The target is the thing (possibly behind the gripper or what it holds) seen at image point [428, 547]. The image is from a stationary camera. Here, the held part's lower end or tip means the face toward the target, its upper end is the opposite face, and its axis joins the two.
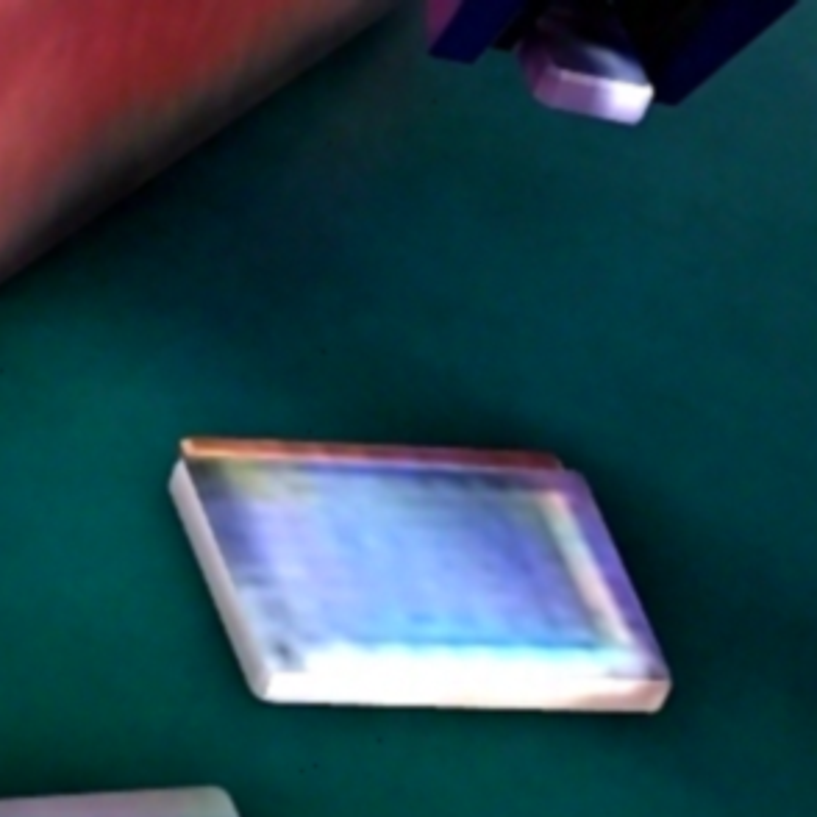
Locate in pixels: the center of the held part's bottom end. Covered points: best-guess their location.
(570, 65)
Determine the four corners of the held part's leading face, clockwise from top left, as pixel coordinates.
(497, 6), (601, 30), (645, 126), (536, 104)
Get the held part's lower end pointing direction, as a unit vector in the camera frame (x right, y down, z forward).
[-0.36, 0.72, 0.59]
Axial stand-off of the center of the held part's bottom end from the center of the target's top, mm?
43.7 mm
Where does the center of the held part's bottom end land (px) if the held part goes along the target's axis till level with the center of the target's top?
(396, 510)
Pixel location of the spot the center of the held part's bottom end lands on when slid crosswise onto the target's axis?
(609, 103)
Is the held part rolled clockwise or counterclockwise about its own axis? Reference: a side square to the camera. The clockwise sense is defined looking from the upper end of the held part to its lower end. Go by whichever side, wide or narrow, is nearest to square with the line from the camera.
counterclockwise
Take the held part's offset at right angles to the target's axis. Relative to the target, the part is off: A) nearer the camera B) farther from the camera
B
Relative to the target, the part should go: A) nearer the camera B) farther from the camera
A
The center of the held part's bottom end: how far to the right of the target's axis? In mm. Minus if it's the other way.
-3.7
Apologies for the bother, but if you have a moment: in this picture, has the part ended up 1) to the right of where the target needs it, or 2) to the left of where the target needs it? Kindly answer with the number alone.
2
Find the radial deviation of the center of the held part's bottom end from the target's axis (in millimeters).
4.9 mm
